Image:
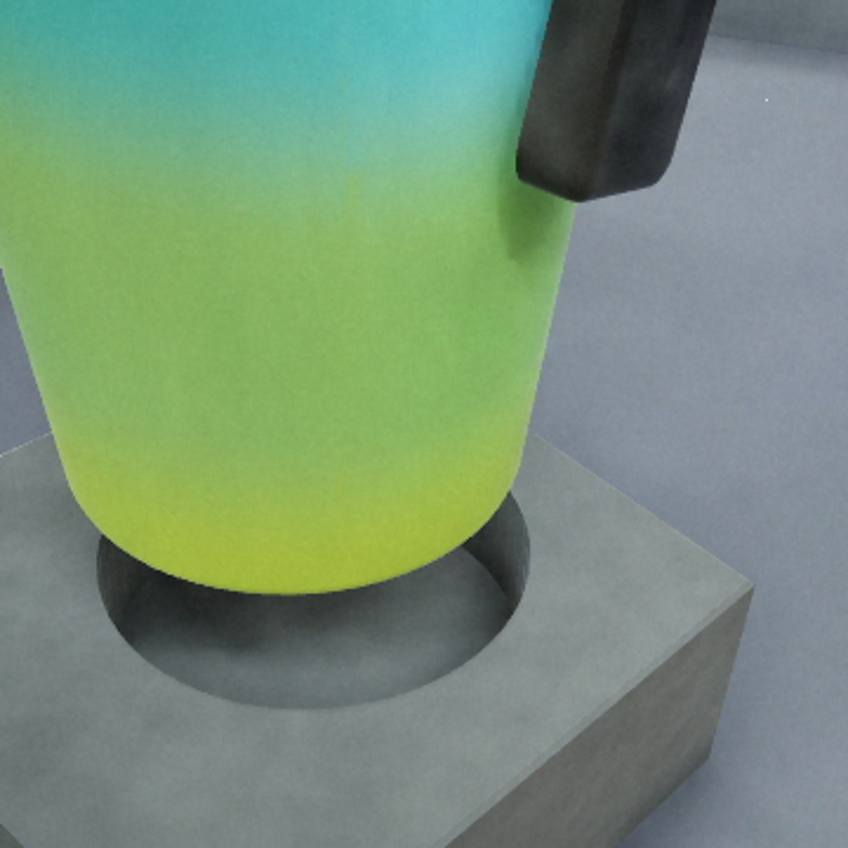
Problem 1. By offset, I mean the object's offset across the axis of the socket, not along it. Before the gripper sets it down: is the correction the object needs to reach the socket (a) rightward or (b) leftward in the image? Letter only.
a
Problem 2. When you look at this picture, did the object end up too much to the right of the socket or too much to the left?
left
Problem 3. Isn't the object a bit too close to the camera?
Yes
